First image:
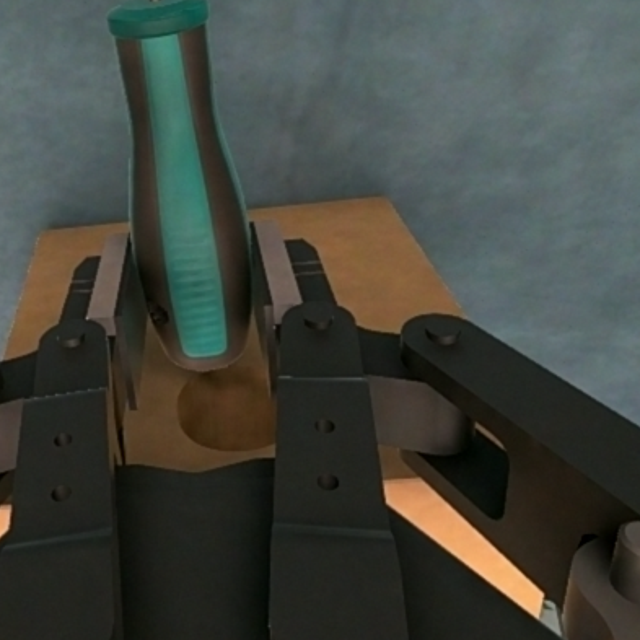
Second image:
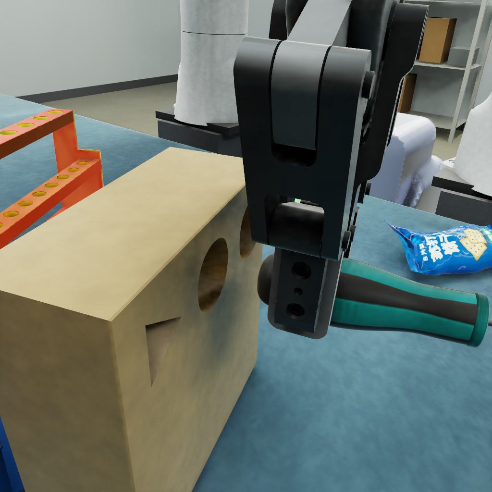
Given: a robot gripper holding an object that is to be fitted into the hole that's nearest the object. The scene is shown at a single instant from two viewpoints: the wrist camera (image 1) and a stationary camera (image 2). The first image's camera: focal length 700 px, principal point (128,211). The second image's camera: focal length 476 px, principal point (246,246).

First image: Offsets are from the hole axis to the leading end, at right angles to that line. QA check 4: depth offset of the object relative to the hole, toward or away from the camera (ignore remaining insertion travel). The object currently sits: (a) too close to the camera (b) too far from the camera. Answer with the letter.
a

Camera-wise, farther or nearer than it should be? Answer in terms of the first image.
Nearer

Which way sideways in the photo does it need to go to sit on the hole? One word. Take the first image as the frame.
right

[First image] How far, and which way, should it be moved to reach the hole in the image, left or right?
6 mm right

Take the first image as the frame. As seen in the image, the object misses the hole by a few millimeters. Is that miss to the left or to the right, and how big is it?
To the left, 6 mm

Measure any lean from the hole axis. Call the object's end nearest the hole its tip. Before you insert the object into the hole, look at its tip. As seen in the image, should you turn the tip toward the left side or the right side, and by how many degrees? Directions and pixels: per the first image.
The left side, 2.0 degrees

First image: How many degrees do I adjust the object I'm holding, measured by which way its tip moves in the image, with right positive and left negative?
-2.0°

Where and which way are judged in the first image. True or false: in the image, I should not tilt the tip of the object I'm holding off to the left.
False
